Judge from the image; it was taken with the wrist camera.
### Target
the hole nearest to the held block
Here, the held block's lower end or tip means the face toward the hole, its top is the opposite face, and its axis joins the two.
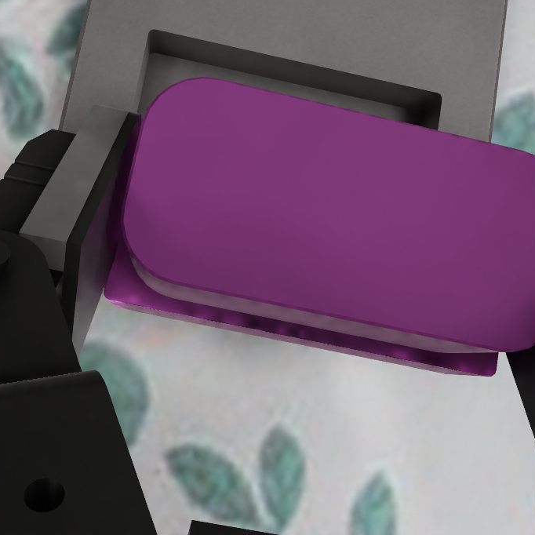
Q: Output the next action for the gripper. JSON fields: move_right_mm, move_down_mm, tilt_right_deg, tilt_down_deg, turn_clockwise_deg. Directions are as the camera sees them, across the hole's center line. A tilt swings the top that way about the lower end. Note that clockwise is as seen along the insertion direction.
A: {"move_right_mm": 0.5, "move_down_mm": -27.8, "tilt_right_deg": 1, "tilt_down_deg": 1, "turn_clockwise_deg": -2}
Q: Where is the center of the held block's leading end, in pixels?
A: [301, 256]
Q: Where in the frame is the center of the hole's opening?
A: [287, 136]
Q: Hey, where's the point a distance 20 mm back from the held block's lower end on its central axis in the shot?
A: [323, 239]
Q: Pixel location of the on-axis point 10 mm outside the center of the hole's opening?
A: [296, 122]
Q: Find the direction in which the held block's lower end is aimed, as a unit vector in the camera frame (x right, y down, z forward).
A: [-0.14, 0.17, 0.98]
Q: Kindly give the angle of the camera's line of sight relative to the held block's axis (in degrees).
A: 13°
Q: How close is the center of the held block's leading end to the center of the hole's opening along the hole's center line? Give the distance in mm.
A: 16.8 mm
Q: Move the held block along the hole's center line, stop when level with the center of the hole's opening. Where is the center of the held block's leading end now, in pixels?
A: [285, 265]
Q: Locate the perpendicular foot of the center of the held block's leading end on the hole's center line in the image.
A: [302, 112]
